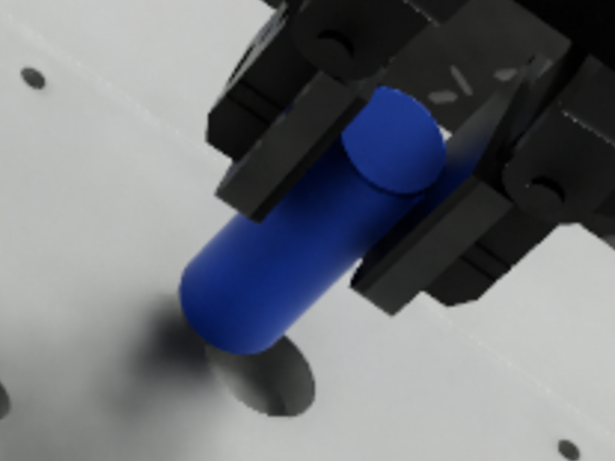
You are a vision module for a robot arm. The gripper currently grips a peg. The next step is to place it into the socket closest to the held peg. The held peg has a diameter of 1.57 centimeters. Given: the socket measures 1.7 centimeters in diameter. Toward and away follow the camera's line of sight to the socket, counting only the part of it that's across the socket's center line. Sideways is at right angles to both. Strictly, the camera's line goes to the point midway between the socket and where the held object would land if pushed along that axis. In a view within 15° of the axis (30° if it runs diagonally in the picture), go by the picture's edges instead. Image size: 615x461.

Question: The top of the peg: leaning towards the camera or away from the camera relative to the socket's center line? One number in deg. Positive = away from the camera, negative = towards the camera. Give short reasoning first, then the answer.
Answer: If it were straight, the peg would be seen about 52° from end-on
It's seen about 36° from end-on
Its top leans 52 - 36 = 16° towards the camera, so its bottom points away from the camera
Final answer: -16

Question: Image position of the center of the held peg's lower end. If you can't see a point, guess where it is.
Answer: (231, 302)

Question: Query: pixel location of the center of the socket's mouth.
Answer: (260, 365)

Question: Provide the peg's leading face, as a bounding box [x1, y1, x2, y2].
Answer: [178, 249, 284, 356]

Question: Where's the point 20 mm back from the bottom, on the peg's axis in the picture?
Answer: (295, 238)

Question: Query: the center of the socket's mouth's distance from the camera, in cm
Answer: 76.3 cm

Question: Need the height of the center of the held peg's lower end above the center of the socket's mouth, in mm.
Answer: 5.5

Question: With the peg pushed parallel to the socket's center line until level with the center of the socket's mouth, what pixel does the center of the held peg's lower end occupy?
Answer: (210, 327)
